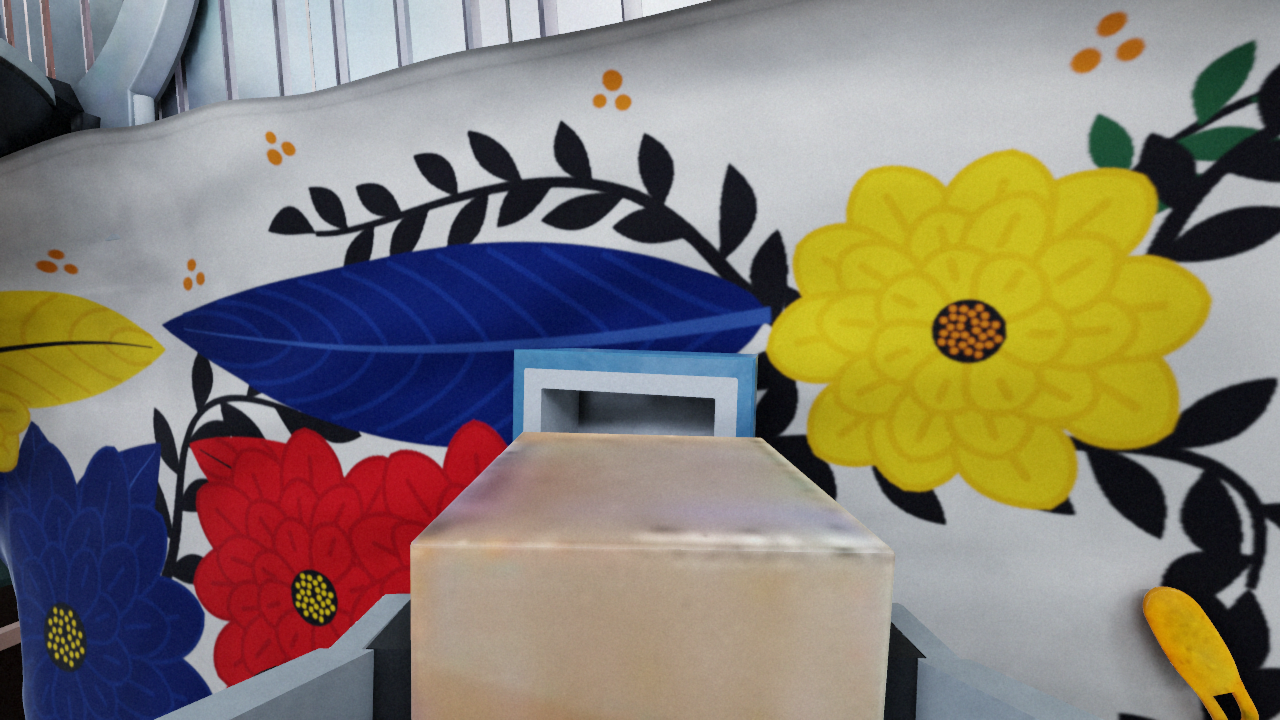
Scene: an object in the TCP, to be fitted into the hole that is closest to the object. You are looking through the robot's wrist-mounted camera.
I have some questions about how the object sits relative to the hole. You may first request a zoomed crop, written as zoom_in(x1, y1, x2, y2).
zoom_in(350, 120, 950, 720)
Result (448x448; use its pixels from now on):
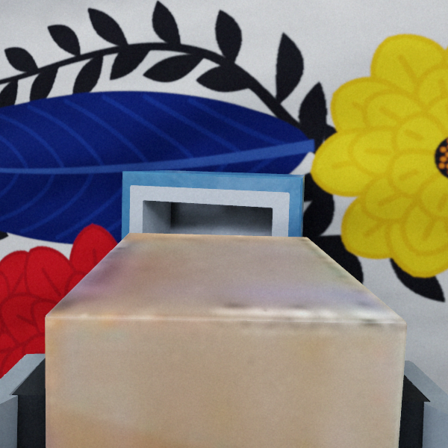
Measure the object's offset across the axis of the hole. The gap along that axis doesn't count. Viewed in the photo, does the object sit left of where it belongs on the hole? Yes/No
No
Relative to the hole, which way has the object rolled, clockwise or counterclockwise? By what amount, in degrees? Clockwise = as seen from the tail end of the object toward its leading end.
clockwise, 0.4°
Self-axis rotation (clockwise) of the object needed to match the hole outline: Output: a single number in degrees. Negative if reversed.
-0.4
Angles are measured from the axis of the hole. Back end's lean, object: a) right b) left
a
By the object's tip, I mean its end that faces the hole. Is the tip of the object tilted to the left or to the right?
The tip is tilted to the left.
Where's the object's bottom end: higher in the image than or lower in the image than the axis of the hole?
lower
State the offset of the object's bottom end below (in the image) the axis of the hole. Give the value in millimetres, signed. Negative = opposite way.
5.5
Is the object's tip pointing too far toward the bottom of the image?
No
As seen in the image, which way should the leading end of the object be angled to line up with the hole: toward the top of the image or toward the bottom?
bottom
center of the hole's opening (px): (202, 270)
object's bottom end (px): (215, 321)
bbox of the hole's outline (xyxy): [140, 200, 272, 347]
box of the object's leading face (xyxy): [126, 232, 307, 406]
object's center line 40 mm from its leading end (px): (219, 411)
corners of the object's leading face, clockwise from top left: (128, 232), (307, 236), (299, 406), (126, 404)
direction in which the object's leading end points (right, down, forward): [-0.02, -0.07, 1.00]
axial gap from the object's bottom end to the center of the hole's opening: 35.1 mm
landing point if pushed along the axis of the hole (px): (237, 286)
